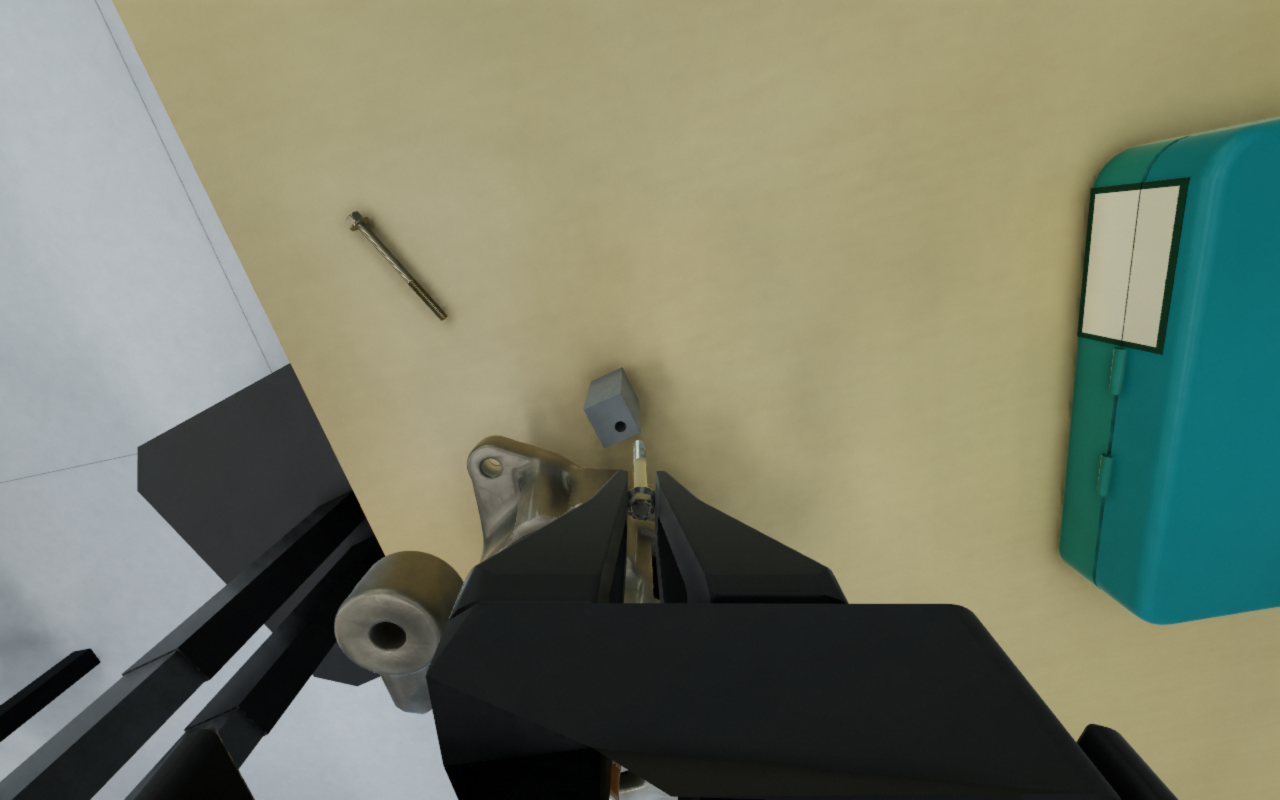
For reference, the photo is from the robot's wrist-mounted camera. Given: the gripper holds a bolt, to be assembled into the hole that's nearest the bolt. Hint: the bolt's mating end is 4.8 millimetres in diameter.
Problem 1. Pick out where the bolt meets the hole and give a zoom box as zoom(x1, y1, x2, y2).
zoom(580, 400, 680, 500)
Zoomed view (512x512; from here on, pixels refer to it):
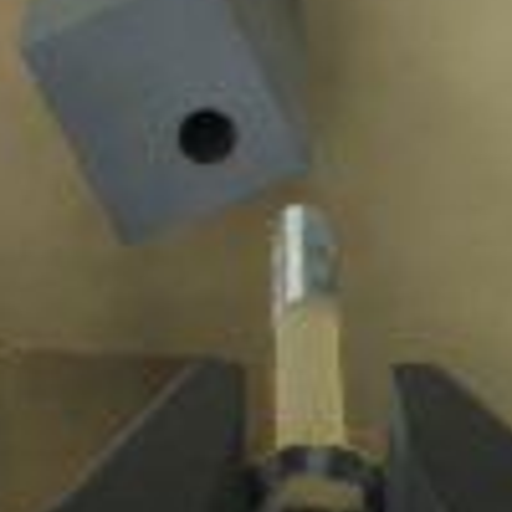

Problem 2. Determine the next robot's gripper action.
Swing the bolt's back end 7° to the far side, pivoting on its leading end. Shift the bolt 8 mm left and 3 mm to the far side. Then guide it straight in.
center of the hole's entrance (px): [207, 136]
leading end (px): [303, 229]
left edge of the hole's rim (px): [177, 136]
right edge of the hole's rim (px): [237, 136]
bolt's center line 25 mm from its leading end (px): [307, 331]
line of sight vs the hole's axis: 22°
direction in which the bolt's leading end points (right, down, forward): [-0.01, -0.21, 0.98]
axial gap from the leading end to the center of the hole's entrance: 27 mm
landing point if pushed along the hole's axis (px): [299, 110]
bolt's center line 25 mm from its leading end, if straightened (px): [308, 368]
